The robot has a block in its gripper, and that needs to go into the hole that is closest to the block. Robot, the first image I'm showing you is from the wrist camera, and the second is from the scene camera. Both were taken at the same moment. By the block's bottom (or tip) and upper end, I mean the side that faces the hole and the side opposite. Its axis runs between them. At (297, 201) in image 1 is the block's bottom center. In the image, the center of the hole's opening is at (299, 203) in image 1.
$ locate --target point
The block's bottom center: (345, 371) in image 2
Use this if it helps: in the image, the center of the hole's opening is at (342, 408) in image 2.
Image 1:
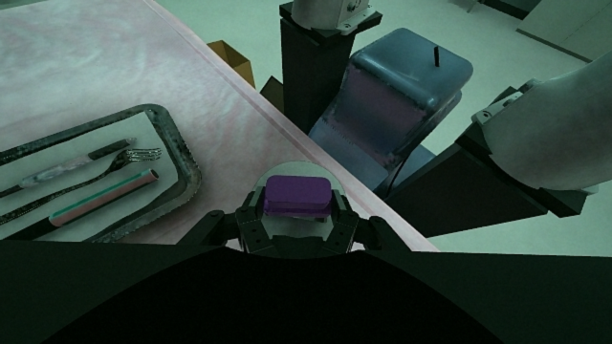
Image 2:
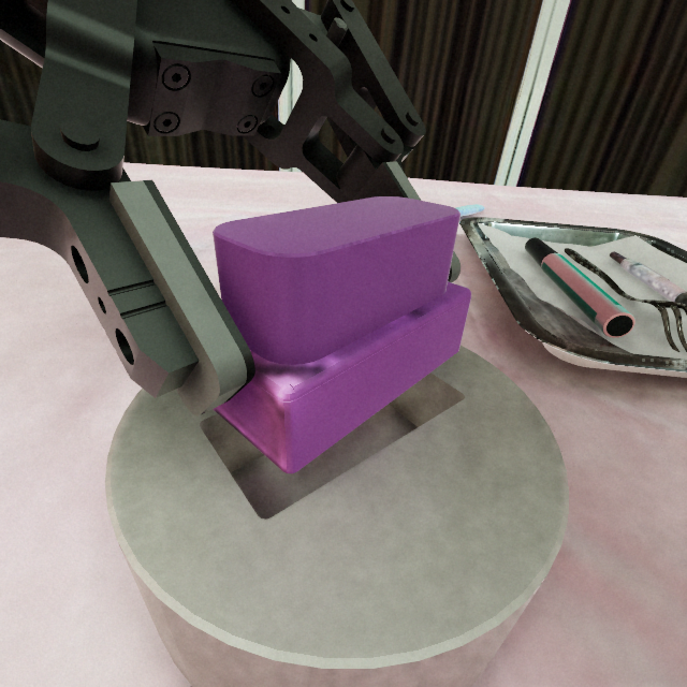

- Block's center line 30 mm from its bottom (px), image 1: (298, 192)
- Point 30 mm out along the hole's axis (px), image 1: (300, 193)
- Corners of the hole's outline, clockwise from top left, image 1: (273, 184), (329, 194), (326, 223), (266, 212)
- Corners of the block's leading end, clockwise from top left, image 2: (198, 397), (375, 313), (461, 350), (289, 478)
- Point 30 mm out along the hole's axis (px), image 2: (350, 306)
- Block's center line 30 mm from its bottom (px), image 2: (351, 256)
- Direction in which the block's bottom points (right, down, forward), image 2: [-0.04, 0.86, 0.51]
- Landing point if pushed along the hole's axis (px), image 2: (342, 402)
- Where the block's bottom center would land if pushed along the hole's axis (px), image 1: (297, 204)
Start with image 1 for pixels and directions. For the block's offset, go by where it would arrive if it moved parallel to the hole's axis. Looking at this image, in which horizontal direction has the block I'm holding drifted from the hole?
To the left.
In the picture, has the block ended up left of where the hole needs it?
Yes
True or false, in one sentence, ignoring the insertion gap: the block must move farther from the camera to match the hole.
True, it must move farther from the camera.
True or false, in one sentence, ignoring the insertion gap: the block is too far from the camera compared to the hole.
False, it is not too far from the camera.
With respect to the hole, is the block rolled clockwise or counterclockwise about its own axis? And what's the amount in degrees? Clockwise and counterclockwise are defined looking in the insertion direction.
Counterclockwise, 8°
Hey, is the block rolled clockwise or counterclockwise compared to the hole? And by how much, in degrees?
Counterclockwise, 8°
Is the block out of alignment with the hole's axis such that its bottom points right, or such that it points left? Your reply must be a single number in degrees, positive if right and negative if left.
0
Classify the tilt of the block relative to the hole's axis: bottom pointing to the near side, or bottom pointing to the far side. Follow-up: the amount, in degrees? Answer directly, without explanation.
Far side, 2°
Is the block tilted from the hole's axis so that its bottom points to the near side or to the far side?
Far side
